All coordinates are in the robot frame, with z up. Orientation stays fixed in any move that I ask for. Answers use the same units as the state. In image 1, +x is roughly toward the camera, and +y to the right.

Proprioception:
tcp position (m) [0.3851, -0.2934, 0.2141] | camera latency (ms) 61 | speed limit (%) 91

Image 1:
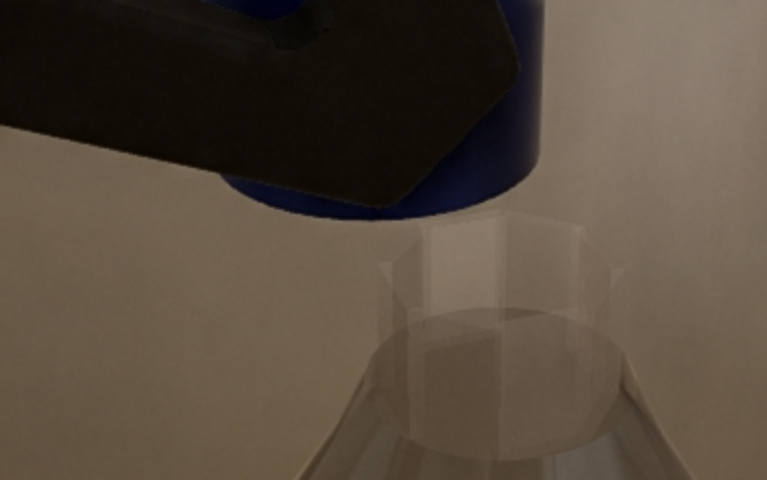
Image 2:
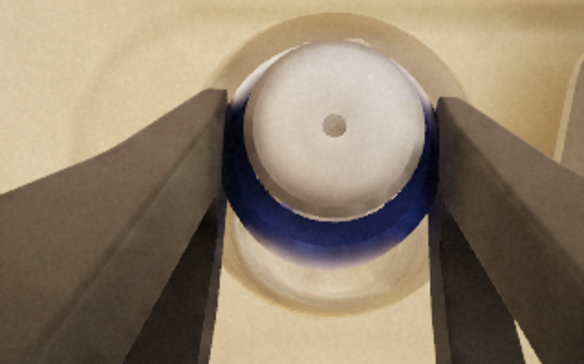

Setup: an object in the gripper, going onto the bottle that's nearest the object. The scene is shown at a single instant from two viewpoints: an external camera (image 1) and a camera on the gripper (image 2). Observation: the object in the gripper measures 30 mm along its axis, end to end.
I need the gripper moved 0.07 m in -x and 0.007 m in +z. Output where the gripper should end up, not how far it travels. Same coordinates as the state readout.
[0.3151, -0.2934, 0.2211]

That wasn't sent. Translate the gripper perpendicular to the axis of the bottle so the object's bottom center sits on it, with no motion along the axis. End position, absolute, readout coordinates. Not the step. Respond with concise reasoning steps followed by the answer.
Now at [0.3851, -0.2934, 0.2141]
Move by [-0.0027, 0.0100, 0.0000]
x: 0.3851 - 0.0027 = 0.3824
y: -0.2934 + 0.0100 = -0.2834
z: 0.2141 + 0.0000 = 0.2141
Final answer: [0.3824, -0.2834, 0.2141]

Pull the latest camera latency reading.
61 ms
